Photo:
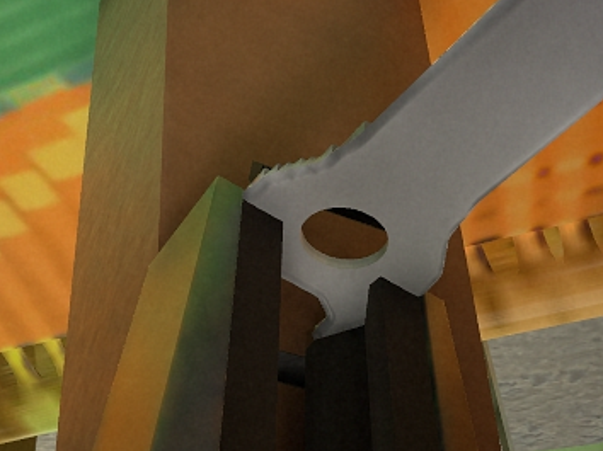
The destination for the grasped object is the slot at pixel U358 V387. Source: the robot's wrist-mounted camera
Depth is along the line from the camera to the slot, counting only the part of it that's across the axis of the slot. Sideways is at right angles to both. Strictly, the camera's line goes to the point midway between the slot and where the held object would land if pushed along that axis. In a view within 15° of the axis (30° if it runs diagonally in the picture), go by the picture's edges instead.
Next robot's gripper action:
Roll the grasped object 13° anticlockwise, as seen from its tail end. Shift the grasped object 21 mm toward the bottom of the picture and 8 mm further from the camera. Then guide it straight in.
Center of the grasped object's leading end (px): (258, 309)
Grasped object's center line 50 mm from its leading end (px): (457, 131)
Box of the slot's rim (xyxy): [265, 351, 446, 422]
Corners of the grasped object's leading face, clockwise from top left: (189, 266), (329, 341), (328, 353), (186, 277)
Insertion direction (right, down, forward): [-0.44, 0.52, 0.73]
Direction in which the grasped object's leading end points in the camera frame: [-0.46, 0.52, 0.72]
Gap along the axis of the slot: 1 mm
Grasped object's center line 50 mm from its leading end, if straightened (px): (451, 132)
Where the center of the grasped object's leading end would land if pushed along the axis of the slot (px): (255, 312)
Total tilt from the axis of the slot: 1°
